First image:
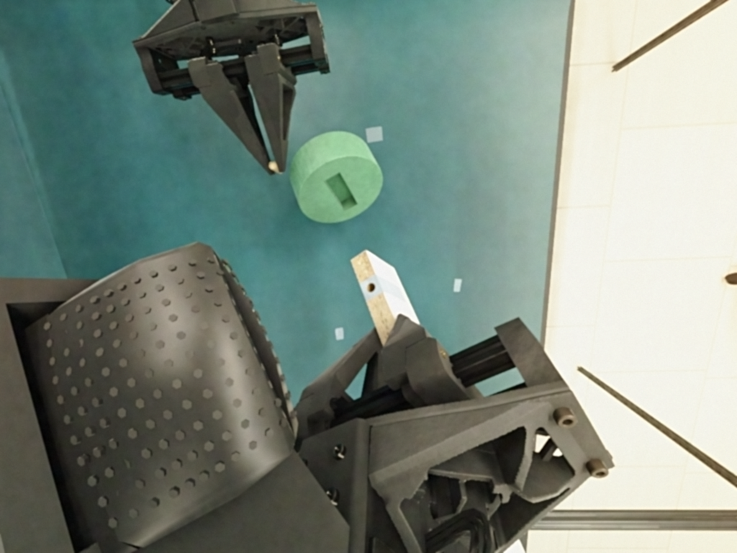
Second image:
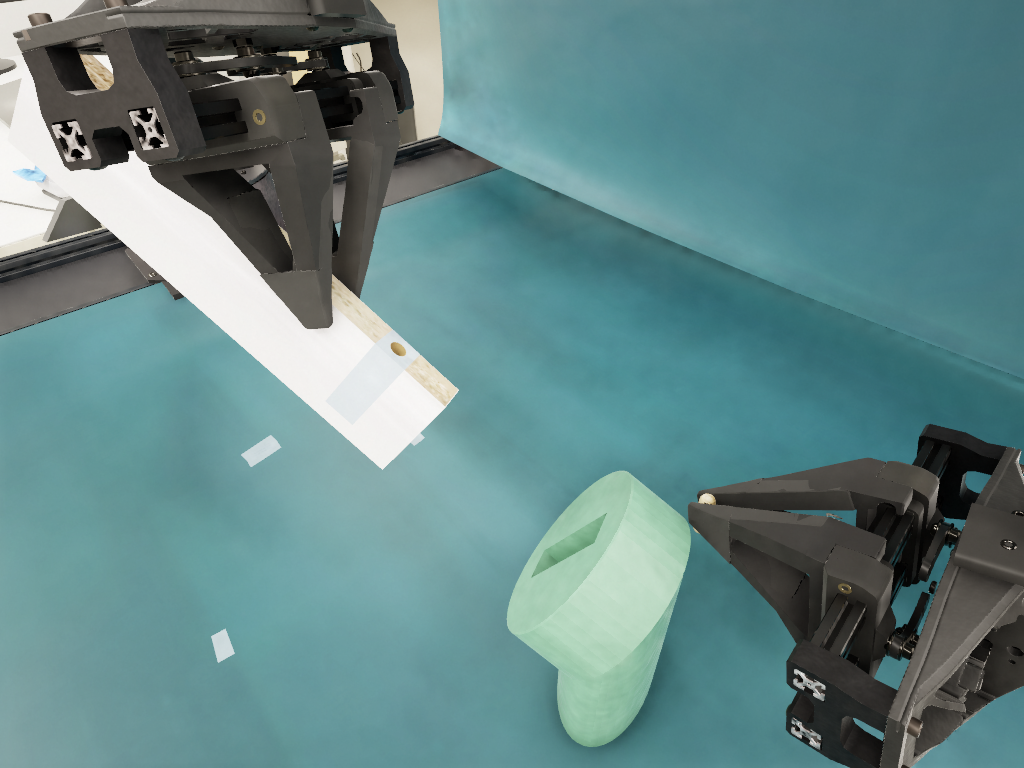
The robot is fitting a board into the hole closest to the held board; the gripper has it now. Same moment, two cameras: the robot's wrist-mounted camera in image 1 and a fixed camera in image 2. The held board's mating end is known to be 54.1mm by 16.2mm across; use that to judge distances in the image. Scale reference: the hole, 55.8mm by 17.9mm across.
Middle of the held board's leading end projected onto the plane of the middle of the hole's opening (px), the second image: (565, 547)
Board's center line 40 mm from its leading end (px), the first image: (389, 301)
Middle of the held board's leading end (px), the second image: (419, 431)
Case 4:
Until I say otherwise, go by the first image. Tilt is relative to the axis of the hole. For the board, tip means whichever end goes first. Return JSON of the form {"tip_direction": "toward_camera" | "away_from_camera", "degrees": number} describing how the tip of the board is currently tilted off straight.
{"tip_direction": "away_from_camera", "degrees": 4}
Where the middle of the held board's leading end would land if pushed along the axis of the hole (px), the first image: (342, 194)
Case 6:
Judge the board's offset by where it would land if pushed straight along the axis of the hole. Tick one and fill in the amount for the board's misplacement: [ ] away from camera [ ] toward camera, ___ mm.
Away from camera, 2 mm
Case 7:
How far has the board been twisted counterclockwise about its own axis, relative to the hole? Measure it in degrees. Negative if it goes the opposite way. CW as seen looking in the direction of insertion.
14
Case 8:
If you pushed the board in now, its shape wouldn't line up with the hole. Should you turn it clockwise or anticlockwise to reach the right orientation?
Turn it clockwise.
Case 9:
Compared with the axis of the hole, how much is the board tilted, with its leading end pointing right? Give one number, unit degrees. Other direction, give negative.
1
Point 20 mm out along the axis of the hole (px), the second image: (534, 521)
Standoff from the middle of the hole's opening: 90 mm
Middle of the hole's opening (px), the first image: (342, 193)
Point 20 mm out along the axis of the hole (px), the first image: (348, 207)
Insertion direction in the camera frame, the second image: [0.77, 0.63, 0.07]
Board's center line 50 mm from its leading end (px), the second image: (339, 358)
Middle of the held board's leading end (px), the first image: (374, 264)
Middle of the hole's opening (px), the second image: (567, 546)
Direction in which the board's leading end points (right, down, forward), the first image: [-0.33, -0.82, 0.46]
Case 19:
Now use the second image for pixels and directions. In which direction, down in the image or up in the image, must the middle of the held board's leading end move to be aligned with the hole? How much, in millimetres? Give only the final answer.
Up, 1 mm
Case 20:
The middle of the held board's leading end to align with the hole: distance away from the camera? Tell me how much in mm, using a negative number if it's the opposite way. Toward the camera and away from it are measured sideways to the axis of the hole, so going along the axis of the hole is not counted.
-2
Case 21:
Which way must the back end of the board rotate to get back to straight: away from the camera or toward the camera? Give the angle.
Away from the camera, 3°
